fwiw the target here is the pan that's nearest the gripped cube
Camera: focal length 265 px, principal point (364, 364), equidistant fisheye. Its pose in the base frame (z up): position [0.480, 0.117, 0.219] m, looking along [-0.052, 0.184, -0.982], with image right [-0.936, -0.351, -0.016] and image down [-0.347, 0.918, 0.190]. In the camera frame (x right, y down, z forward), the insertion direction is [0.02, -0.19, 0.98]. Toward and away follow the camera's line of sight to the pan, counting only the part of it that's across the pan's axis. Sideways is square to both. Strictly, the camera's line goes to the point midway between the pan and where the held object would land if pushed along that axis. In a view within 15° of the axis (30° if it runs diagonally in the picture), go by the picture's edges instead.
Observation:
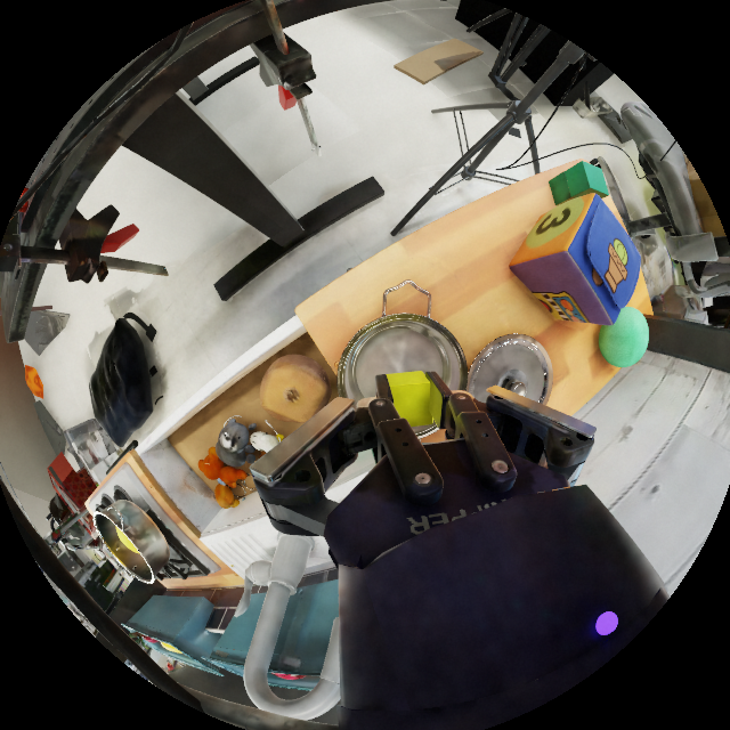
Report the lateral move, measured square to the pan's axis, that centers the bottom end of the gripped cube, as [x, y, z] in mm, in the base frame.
[-0.2, -5.5, 0.0]

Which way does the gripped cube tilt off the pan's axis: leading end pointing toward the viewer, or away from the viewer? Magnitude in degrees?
4.5° toward

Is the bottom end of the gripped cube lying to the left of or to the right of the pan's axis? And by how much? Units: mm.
4 mm left

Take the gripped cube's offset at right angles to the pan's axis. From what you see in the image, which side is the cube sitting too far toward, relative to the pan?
The left

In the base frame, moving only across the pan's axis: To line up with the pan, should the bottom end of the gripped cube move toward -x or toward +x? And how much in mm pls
0 mm

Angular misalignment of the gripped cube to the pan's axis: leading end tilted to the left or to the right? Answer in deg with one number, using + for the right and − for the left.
-1.0

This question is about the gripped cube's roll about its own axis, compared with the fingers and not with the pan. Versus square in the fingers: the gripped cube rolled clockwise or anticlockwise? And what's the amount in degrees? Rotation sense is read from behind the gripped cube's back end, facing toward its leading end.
2.2° anticlockwise

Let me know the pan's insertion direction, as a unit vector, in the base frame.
[0.00, 0.00, -1.00]

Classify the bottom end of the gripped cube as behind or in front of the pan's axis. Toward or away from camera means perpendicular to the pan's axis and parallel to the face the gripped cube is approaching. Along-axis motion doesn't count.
behind

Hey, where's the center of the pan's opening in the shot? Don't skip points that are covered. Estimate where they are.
(404, 381)

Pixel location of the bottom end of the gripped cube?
(402, 391)

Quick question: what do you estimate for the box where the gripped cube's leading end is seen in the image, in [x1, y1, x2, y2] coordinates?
[381, 370, 423, 412]

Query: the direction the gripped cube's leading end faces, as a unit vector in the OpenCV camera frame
[-0.03, -0.25, 0.97]

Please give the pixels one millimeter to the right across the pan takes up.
1.3

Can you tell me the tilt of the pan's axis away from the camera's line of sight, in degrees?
16.4

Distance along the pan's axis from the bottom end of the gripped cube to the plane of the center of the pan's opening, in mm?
Hard to tell at this size: about 3 to 23 mm. A closer look would help.

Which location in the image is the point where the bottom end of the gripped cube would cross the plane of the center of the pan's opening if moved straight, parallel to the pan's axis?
(401, 387)
